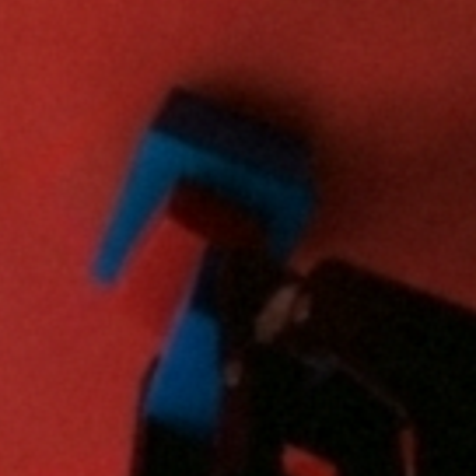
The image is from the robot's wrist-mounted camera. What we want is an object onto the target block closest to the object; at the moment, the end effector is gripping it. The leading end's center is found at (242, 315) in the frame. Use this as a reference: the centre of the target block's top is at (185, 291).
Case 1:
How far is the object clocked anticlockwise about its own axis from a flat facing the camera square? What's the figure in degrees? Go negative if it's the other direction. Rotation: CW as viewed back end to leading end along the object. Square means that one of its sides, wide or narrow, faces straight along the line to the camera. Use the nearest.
-15

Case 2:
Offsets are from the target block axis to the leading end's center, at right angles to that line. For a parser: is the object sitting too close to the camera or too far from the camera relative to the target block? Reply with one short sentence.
It is too far from the camera.

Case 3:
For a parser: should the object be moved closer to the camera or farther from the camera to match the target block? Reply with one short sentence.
It should be moved closer to the camera.

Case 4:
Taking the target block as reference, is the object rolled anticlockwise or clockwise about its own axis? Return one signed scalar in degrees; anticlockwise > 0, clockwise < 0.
+11

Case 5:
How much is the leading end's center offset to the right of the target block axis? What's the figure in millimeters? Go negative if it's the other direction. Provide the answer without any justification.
+14

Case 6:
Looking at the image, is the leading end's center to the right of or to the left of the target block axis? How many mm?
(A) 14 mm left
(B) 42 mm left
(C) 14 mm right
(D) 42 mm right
C

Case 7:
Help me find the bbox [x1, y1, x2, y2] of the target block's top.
[103, 213, 271, 365]

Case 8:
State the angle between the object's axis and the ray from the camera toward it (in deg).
32 degrees

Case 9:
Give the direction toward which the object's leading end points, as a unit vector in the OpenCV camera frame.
[0.11, -0.29, 0.95]

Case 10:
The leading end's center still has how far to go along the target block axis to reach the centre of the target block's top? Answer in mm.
3 mm

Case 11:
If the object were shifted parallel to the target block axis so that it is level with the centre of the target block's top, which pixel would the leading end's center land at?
(243, 308)
